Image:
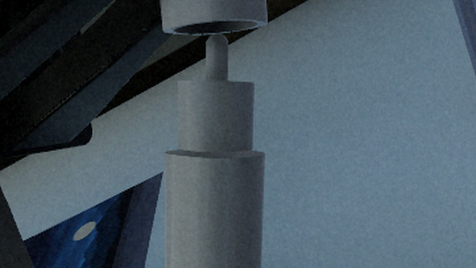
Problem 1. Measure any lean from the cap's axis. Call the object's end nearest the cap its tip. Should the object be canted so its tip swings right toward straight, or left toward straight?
Left
